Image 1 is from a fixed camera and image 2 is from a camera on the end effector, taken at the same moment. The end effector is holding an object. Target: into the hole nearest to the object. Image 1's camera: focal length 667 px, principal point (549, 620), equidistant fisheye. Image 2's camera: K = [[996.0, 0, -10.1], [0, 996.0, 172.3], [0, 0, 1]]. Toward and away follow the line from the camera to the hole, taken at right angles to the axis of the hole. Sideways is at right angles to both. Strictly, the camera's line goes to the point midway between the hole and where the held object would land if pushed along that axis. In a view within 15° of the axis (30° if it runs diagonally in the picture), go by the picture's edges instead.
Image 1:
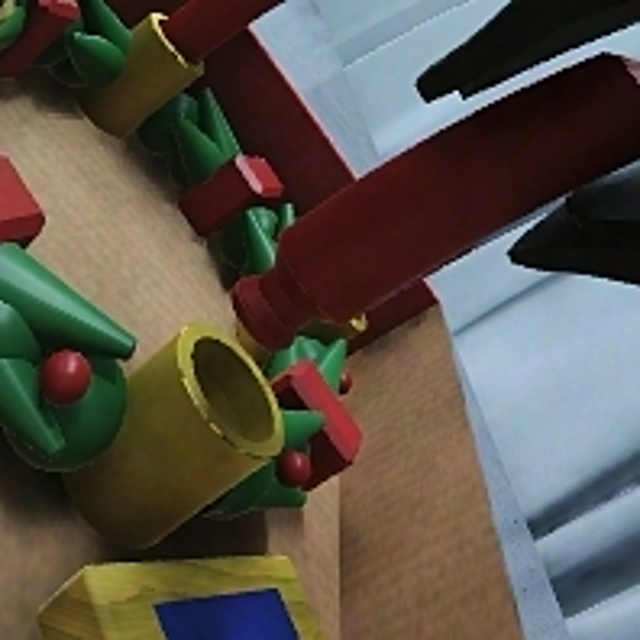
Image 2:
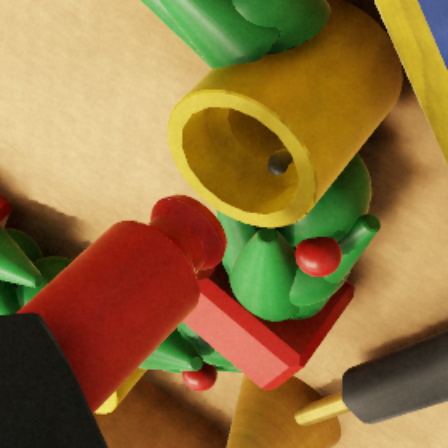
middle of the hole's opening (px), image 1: (234, 388)
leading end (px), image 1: (254, 321)
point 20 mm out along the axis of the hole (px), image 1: (345, 312)
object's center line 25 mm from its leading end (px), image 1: (407, 216)
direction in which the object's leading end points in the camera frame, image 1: [-0.87, 0.47, 0.17]
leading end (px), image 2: (194, 225)
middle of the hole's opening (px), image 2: (237, 161)
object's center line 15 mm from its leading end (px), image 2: (129, 288)
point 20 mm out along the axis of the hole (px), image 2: (160, 247)
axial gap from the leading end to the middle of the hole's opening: 8.9 mm
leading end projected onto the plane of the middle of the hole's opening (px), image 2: (226, 189)
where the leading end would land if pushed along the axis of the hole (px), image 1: (207, 357)
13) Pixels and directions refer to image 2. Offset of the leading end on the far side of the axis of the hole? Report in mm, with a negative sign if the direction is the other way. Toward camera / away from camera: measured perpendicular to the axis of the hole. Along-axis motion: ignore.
6.3
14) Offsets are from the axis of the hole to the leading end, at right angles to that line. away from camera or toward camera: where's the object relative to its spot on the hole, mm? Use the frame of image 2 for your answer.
away from camera, 6.3 mm
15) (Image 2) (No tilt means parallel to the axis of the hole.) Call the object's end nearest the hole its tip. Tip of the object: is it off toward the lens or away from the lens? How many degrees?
Toward the lens, 2°
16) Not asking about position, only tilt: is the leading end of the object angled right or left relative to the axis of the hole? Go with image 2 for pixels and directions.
right
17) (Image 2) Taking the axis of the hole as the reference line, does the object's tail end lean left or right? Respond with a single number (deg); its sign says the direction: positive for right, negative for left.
-3
